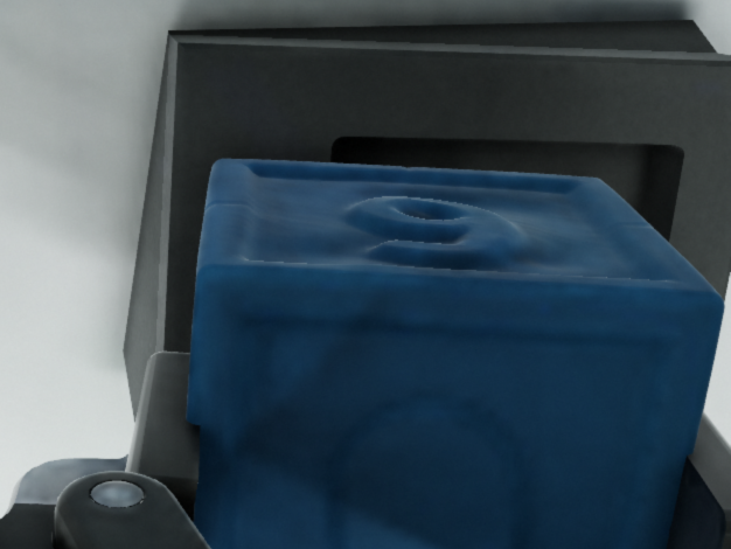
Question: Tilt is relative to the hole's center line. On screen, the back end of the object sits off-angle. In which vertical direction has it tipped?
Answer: Down

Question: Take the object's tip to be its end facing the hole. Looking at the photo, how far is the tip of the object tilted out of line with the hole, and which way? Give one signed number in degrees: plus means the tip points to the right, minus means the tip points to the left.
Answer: 7°

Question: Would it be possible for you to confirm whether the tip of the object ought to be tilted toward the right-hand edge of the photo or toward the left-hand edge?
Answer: It ought to be tilted toward the left-hand edge.

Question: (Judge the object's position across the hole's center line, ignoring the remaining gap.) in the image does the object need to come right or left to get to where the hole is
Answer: right

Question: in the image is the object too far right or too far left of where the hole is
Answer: too far left

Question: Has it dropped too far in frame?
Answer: No

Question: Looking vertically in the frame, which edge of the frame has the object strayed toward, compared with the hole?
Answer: The top edge
